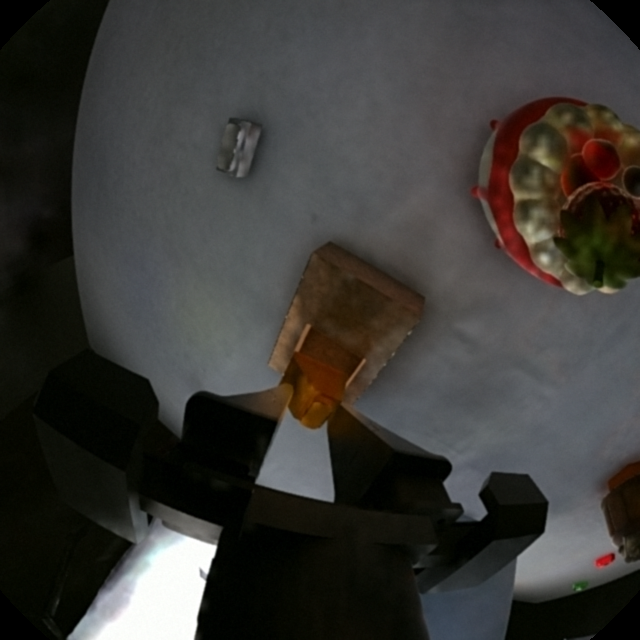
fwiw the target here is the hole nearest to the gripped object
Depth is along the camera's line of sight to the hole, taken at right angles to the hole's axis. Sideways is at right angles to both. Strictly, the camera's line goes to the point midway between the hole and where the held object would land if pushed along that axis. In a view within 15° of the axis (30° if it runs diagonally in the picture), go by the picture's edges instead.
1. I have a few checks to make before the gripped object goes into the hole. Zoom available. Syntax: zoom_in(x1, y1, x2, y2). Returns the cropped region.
zoom_in(260, 280, 410, 430)
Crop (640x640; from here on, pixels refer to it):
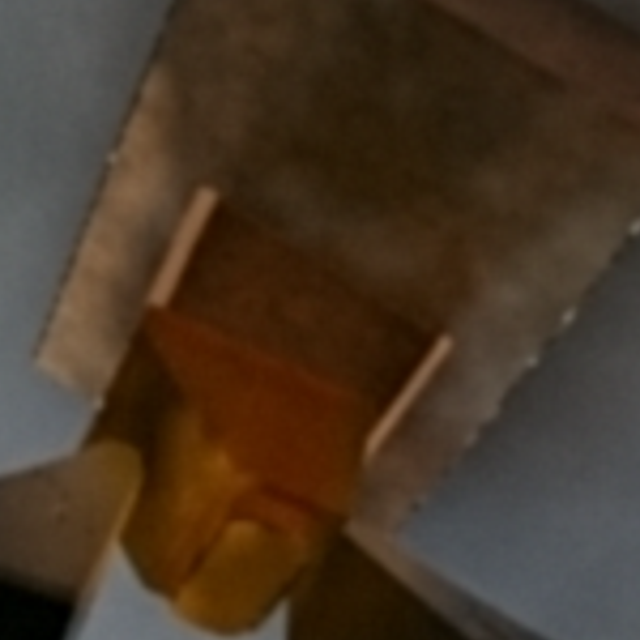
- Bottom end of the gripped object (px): [221, 423]
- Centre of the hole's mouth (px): [272, 355]
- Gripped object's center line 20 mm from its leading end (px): [182, 538]
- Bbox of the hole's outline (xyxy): [116, 183, 454, 504]
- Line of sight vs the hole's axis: 44°
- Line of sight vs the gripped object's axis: 49°
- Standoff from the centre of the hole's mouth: 0.4 cm
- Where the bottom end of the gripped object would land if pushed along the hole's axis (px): [233, 406]
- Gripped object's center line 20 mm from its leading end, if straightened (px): [154, 521]
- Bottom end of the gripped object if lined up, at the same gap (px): [260, 372]
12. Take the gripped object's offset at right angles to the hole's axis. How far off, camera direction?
12 mm too far from the camera.
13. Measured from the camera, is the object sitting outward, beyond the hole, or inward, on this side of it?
Outward
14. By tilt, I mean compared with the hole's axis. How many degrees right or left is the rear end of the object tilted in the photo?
12° right.
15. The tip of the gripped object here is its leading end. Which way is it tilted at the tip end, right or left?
left
